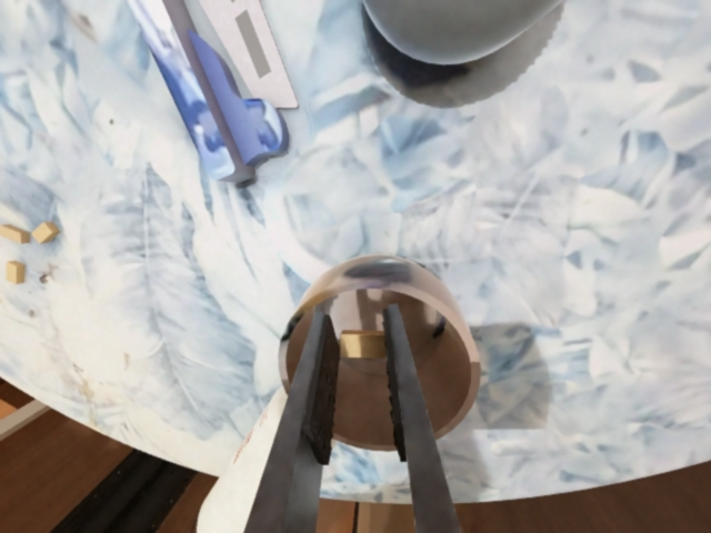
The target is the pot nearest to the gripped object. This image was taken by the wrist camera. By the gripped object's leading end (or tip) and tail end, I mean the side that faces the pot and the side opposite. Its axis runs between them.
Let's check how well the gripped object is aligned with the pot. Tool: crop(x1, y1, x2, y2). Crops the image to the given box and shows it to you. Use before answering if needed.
crop(130, 60, 560, 490)
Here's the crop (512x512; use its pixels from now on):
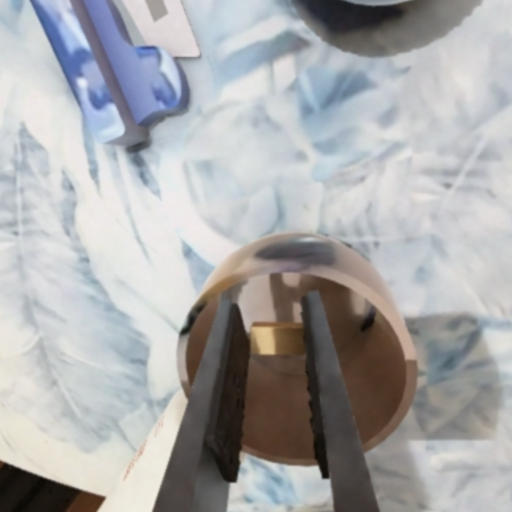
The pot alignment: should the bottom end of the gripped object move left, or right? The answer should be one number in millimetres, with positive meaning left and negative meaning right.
-6.6
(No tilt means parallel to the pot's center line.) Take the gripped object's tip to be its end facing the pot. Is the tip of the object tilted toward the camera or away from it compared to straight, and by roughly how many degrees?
Away from the camera, 11°
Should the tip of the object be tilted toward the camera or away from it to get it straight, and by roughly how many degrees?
Toward the camera, 11°
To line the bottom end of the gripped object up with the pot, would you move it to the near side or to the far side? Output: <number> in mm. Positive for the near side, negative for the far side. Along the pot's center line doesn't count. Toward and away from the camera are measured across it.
-20.7
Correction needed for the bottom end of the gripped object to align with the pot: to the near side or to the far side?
Far side
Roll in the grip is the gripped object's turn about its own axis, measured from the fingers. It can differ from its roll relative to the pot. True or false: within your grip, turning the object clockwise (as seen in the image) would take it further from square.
True
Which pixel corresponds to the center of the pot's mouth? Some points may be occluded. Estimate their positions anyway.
(290, 375)
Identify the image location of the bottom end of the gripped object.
(278, 335)
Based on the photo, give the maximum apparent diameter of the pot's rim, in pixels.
223 px
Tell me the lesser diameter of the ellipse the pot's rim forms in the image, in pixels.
184 px
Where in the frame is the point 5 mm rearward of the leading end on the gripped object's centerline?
(277, 340)
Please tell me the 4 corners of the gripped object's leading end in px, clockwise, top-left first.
(252, 321), (304, 322), (304, 348), (252, 347)
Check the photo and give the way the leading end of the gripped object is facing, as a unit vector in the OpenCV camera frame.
[0.10, -0.08, 0.99]
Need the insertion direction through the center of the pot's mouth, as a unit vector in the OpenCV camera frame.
[0.12, -0.27, 0.95]
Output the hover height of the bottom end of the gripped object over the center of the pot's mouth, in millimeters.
4.2 mm
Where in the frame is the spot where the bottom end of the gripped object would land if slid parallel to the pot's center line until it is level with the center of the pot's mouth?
(279, 329)
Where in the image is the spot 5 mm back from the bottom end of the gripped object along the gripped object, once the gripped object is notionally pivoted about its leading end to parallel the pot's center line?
(277, 342)
